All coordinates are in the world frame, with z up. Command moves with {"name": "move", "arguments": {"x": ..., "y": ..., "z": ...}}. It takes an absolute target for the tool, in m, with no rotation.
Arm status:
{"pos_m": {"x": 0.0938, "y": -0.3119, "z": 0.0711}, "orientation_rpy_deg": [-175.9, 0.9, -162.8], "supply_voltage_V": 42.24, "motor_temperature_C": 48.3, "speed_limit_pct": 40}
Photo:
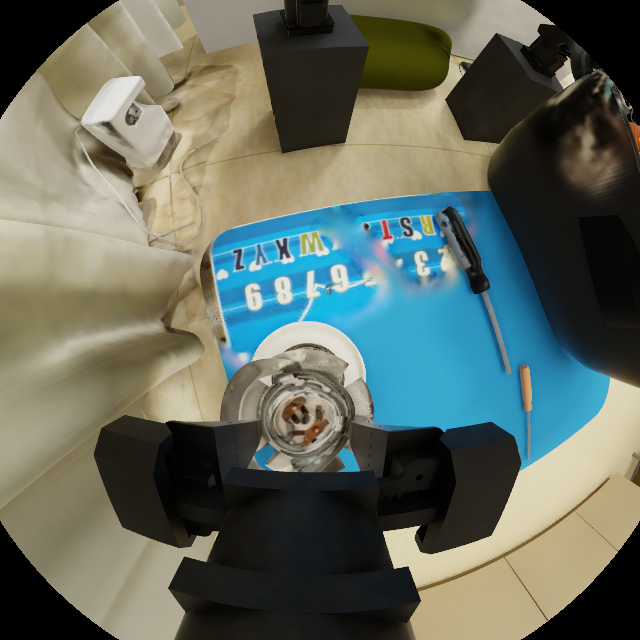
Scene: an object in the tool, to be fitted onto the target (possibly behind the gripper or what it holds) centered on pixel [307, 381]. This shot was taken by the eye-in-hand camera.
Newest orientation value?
[-175.9, 0.9, -162.8]
